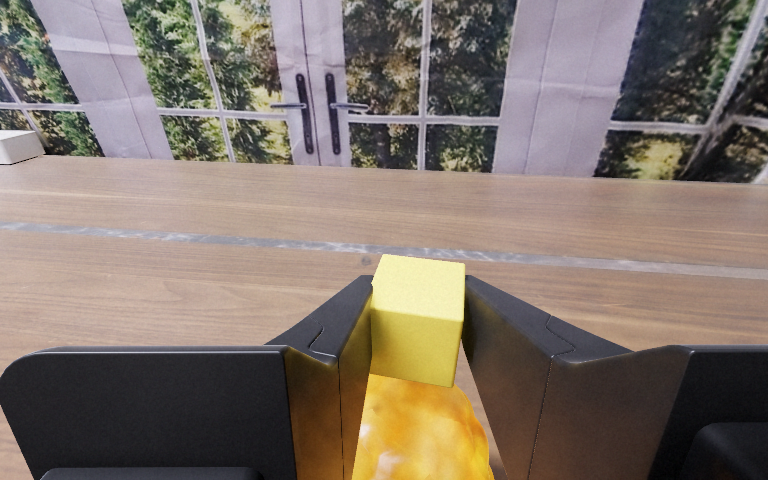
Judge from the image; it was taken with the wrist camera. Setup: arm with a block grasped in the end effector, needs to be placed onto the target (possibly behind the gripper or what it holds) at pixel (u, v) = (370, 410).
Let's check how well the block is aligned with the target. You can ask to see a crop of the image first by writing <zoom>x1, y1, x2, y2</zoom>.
<zoom>310, 270, 520, 480</zoom>
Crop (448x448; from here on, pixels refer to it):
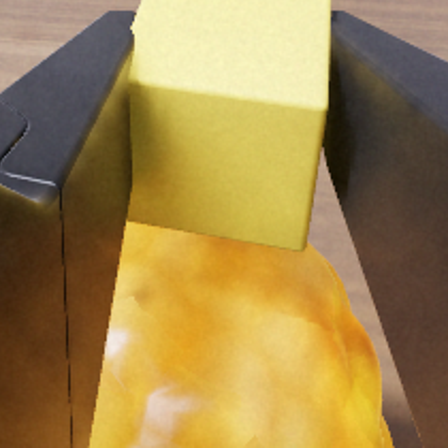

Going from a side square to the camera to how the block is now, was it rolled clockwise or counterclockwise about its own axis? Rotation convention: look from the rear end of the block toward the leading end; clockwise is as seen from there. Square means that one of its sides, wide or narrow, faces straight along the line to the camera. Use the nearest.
Clockwise

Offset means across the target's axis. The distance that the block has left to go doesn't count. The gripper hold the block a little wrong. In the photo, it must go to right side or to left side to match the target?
Left side

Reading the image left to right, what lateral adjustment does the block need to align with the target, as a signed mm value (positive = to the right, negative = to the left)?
-12.6 mm

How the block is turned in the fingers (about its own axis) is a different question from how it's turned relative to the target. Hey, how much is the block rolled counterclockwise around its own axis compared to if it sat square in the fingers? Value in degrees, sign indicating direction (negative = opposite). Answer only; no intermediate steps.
-12

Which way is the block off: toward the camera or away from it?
Away from the camera, 13.1 mm.

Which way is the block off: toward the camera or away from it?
Away from the camera, 13.1 mm.

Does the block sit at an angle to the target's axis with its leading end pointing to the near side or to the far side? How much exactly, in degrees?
Far side, 1°

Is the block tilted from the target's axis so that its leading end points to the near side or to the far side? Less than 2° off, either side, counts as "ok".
ok

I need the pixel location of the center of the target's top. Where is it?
(129, 300)

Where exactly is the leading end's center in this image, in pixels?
(221, 167)

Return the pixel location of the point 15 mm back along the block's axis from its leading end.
(226, 85)

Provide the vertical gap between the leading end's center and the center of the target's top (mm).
11.3 mm

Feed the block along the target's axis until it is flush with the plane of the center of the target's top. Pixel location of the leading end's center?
(219, 222)

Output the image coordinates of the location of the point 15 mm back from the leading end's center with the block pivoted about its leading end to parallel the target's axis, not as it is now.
(224, 84)
